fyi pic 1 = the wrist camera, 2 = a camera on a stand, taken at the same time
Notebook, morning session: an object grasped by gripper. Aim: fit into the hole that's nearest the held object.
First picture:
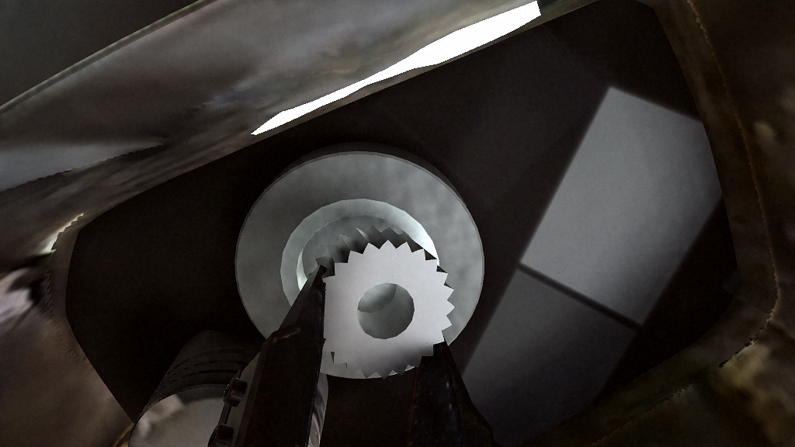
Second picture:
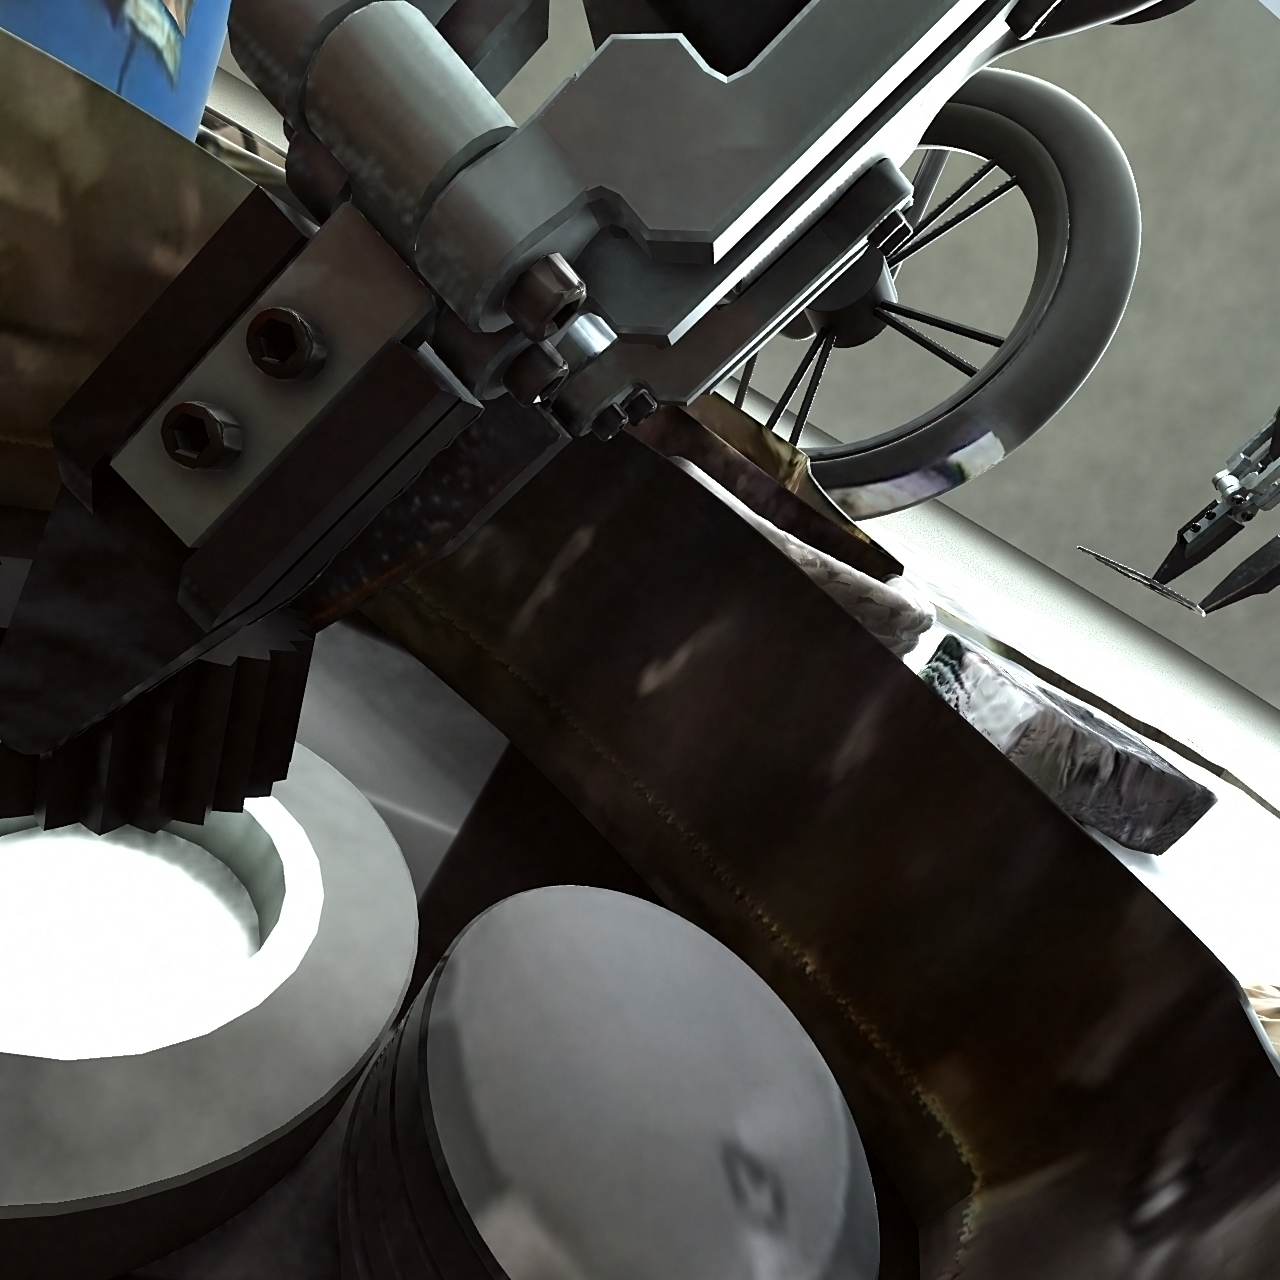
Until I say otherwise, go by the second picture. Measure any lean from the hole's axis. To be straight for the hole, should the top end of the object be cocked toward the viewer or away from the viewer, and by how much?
Toward the viewer, 11°

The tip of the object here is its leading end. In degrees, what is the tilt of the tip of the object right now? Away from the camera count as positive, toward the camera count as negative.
-11°

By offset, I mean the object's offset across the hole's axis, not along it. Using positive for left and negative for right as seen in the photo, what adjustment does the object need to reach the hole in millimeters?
-4.1 mm

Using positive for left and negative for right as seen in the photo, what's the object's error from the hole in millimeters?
+4.1 mm

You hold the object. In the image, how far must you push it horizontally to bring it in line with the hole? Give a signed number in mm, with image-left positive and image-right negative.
-4.1 mm

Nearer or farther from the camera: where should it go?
nearer

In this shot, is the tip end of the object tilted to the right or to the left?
It's tilted to the right.

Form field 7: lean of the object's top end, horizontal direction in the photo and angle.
Left, 9°
